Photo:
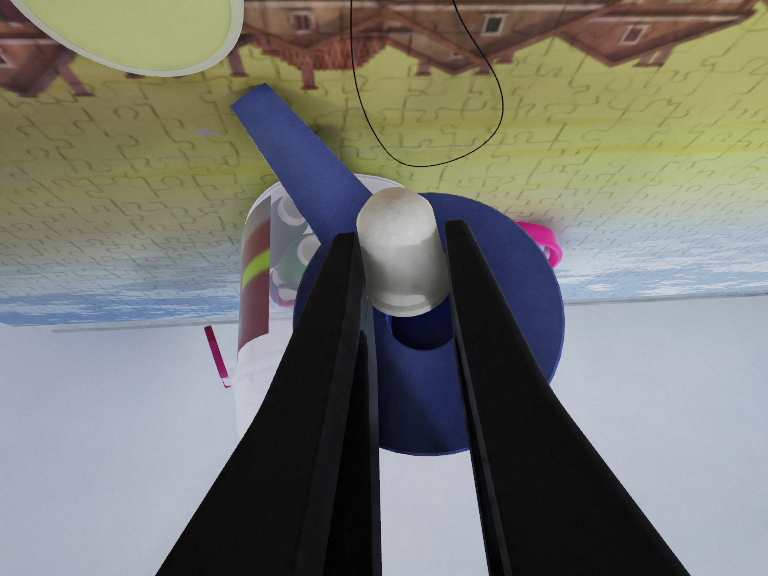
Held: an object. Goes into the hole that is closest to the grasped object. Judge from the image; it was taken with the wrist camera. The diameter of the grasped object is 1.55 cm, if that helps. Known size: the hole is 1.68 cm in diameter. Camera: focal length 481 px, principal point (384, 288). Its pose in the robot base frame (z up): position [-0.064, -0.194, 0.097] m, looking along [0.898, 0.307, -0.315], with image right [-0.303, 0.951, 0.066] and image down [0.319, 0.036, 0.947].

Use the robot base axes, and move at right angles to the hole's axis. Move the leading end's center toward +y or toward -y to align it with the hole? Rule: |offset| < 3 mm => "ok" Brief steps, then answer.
Move to the right ≈ 1.6 mm, along [-0.42, 0.90, -0.13]
Move away from the viewer ≈ 0.0 mm, along [0.05, -0.11, -0.99]
y: 1.6 × 0.9 + 0.0 × -0.11 = 1.4 mm
So: ok
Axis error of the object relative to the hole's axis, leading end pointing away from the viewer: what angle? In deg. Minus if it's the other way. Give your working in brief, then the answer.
If it were straight, the object would be seen about 19° from end-on
It's seen about 39° from end-on
Its rear end leans 39 - 19 = 20° away from the viewer, so its leading end points toward the viewer
So: -20
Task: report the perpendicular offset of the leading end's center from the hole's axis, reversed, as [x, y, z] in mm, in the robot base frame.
[-0.7, 1.4, -0.2]
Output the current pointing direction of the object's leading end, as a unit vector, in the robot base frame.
[0.84, 0.43, 0.33]
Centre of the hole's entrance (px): (423, 312)
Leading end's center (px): (407, 279)
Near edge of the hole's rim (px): (432, 349)
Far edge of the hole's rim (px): (415, 277)
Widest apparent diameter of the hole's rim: 77 px
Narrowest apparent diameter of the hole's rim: 74 px
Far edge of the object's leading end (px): (400, 247)
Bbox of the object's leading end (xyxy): [363, 245, 452, 317]
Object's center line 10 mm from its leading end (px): (399, 240)
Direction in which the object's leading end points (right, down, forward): [0.18, 0.60, 0.78]
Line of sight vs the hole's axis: 15°
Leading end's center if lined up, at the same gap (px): (416, 277)
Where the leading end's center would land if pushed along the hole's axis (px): (416, 313)
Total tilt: 19°
